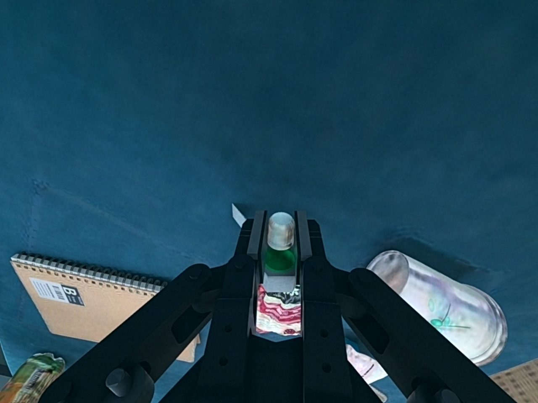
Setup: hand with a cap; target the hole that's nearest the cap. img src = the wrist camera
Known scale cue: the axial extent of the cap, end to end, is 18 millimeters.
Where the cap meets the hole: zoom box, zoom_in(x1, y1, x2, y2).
zoom_in(230, 210, 330, 310)
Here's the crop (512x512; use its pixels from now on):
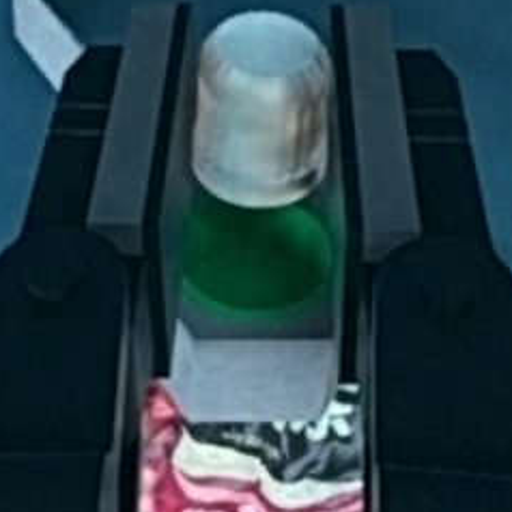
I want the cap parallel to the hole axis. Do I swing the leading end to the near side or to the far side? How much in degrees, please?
Near side, 1°
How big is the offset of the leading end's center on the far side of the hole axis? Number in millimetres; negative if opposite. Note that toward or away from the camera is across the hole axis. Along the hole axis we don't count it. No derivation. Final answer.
-2.1
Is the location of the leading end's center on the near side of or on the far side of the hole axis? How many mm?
Near side, 2.1 mm
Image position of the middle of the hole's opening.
[254, 249]
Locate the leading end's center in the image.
[259, 159]
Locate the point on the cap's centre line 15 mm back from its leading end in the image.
[265, 62]
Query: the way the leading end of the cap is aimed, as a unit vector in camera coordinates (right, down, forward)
[-0.02, 0.83, 0.56]
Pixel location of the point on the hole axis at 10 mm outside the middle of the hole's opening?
[259, 193]
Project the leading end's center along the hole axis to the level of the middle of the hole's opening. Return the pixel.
[249, 261]
